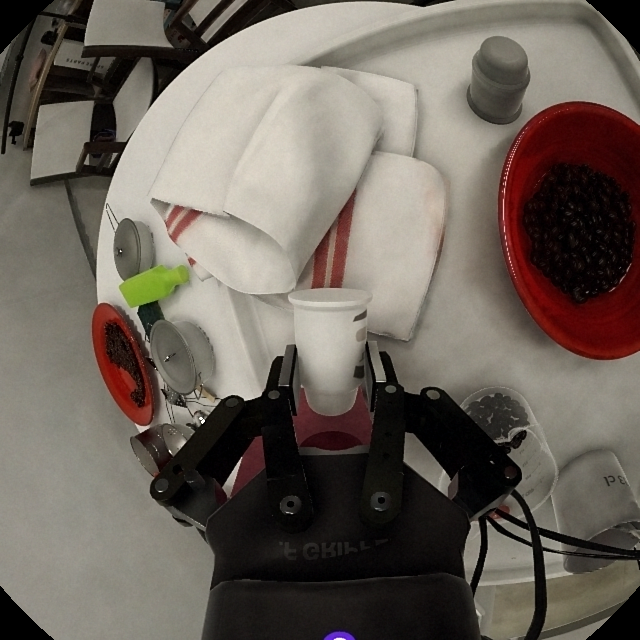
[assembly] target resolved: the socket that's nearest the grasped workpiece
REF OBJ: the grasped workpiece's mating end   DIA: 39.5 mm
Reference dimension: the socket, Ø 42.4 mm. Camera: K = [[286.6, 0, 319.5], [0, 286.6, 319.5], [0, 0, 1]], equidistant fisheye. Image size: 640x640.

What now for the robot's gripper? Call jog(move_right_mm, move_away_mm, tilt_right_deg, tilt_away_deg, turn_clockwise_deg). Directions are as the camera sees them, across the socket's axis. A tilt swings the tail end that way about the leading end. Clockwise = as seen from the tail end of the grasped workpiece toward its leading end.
jog(-0.8, -10.5, -1, 0, 0)
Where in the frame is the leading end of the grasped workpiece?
(331, 407)
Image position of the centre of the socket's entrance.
(331, 450)
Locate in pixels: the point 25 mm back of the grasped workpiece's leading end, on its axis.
(331, 371)
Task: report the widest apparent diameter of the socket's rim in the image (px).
67
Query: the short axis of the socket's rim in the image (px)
42
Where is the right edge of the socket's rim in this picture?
(364, 448)
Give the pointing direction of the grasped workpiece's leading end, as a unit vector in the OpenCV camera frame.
[0.02, 0.97, 0.25]
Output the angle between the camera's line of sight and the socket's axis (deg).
49
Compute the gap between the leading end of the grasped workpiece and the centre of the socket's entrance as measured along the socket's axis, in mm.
27
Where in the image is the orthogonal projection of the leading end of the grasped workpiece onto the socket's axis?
(330, 416)
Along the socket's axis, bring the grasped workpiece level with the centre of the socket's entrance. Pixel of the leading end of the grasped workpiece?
(332, 440)
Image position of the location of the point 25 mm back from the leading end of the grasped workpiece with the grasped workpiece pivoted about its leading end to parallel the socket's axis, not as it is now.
(329, 371)
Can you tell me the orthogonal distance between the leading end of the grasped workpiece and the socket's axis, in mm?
11
